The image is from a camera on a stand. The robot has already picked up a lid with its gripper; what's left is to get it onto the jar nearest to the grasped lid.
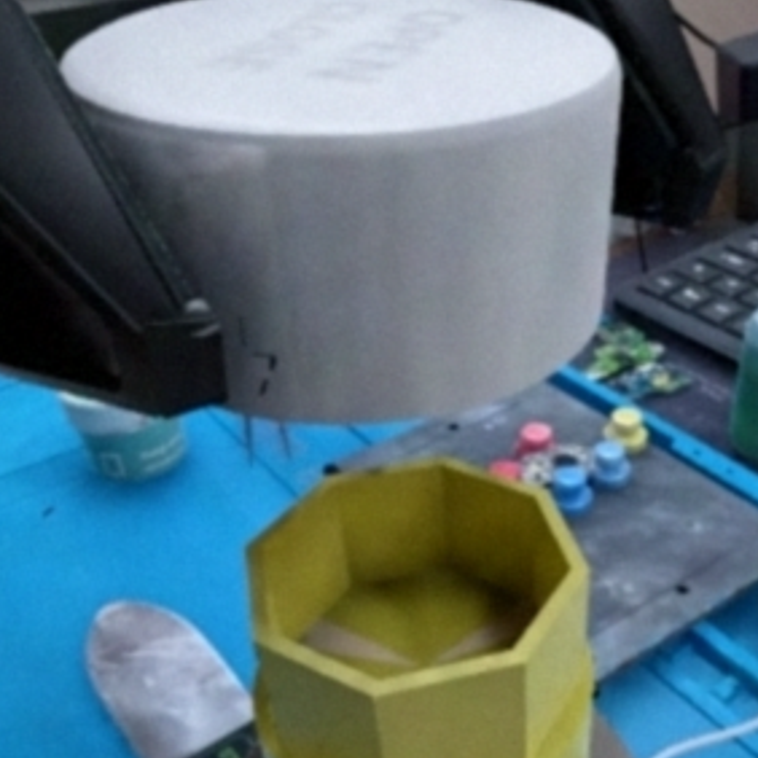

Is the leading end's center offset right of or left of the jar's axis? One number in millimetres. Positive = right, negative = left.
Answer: -1
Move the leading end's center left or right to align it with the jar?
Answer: Right
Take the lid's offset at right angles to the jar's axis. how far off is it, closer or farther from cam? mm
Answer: farther, 3 mm
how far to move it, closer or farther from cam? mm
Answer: closer, 3 mm
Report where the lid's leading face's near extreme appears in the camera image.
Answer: (382, 424)
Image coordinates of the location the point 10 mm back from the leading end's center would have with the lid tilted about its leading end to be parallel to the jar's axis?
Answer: (355, 155)
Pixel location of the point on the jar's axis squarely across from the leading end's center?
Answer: (390, 311)
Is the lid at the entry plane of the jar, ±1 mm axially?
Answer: No
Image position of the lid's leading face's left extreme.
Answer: (128, 306)
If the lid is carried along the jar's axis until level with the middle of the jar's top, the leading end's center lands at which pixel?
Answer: (397, 533)
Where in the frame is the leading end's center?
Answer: (370, 291)
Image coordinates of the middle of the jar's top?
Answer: (414, 557)
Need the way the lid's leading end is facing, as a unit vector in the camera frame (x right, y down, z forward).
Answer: [-0.02, 0.78, 0.63]
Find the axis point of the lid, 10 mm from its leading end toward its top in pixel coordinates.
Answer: (358, 157)
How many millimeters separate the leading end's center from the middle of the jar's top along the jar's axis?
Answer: 24 mm
